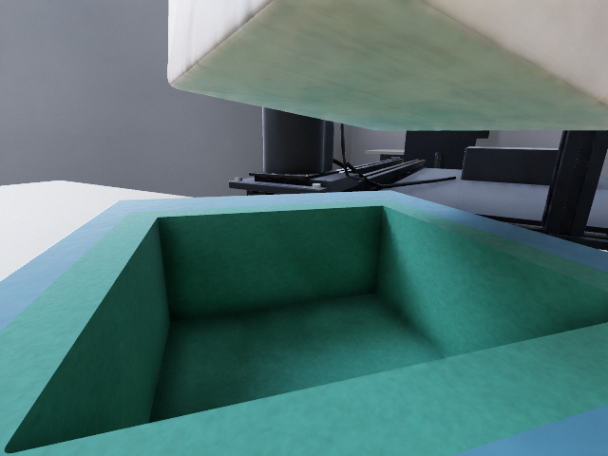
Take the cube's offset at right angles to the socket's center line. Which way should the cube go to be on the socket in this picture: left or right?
left
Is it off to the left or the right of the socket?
right
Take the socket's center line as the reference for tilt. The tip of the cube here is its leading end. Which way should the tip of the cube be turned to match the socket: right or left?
Right
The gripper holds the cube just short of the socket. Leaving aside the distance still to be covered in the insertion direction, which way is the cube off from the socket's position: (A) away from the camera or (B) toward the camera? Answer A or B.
A
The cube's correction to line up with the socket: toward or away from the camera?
Toward
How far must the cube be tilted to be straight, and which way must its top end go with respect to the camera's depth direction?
4 degrees, top end toward the camera
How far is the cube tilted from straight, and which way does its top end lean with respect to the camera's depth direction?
4 degrees, top end away from the camera
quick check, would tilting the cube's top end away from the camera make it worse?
yes
